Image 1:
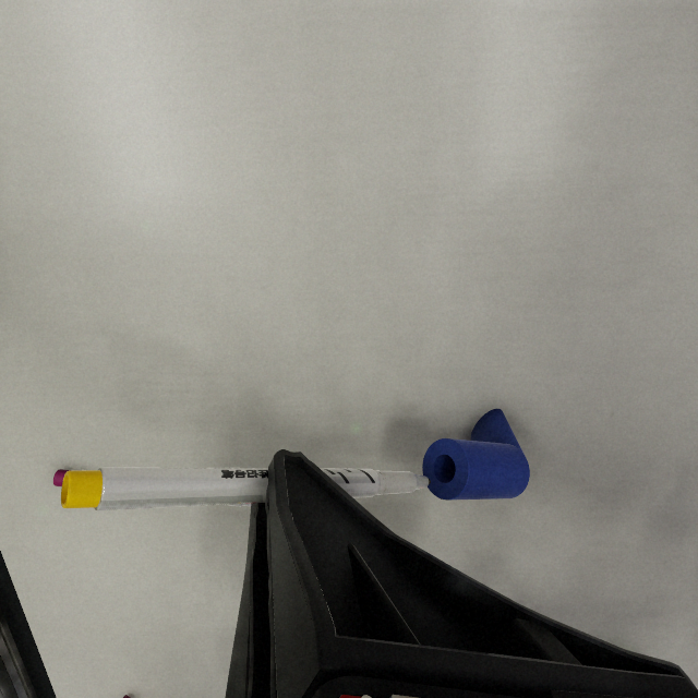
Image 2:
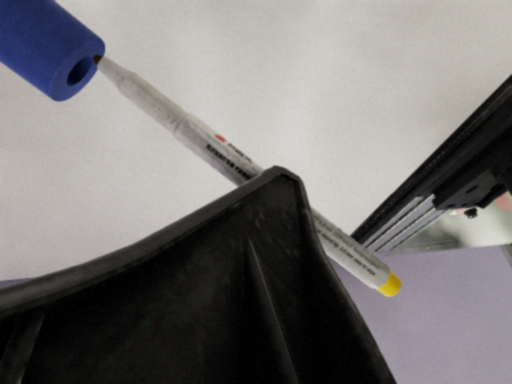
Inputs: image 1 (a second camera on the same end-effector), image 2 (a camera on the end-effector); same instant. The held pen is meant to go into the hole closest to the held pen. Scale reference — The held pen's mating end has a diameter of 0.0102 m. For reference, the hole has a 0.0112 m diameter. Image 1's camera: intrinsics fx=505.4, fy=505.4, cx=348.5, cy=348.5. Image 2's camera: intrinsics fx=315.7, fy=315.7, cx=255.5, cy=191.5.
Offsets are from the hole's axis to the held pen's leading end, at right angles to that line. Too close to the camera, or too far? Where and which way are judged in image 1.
Too far.
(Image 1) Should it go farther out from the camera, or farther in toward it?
Farther in toward the camera, 6 mm.
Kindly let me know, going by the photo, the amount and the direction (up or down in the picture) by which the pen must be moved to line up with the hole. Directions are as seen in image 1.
Up, 5 mm
